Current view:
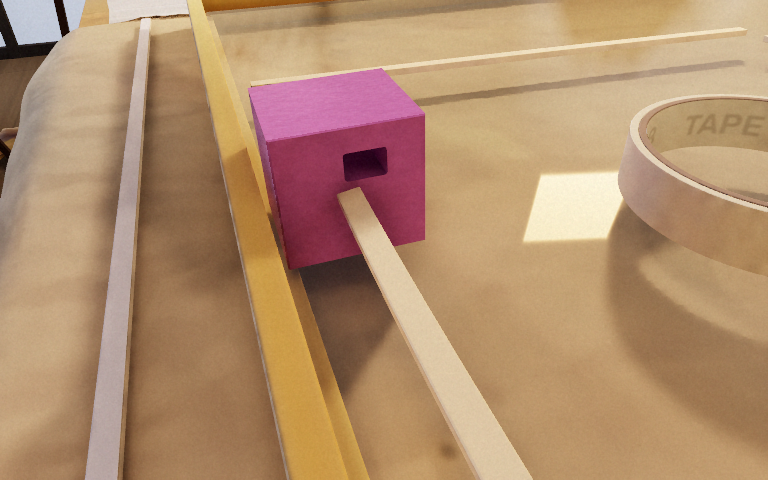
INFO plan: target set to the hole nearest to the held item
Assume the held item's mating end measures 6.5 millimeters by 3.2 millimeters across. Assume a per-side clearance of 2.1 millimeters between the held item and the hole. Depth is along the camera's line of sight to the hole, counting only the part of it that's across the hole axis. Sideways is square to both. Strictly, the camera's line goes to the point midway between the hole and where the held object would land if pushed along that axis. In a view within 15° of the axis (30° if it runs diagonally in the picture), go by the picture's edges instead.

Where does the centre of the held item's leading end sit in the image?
(349, 195)
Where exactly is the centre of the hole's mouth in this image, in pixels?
(365, 164)
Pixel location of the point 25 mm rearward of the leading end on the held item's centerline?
(382, 249)
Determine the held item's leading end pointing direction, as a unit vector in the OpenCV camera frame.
[-0.32, -0.50, 0.80]
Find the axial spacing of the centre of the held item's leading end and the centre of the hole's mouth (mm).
1.9 mm
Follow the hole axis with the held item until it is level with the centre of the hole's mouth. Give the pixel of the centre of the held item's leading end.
(347, 192)
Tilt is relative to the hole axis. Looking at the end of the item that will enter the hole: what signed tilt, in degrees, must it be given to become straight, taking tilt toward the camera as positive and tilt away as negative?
2.1°
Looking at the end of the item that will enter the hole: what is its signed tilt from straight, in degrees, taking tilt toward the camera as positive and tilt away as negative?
-2.1°
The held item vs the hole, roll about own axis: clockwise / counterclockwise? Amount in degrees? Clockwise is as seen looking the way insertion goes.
Counterclockwise, 9.2 degrees
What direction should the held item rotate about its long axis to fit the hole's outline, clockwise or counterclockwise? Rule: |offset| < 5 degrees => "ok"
Clockwise
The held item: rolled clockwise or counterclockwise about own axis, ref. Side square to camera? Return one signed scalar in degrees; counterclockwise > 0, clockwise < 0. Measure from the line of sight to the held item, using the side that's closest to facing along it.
-13.2
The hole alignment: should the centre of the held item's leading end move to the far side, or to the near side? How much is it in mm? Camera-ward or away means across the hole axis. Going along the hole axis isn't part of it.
Near side, 4.1 mm
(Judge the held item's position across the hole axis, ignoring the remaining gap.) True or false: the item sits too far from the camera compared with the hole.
True
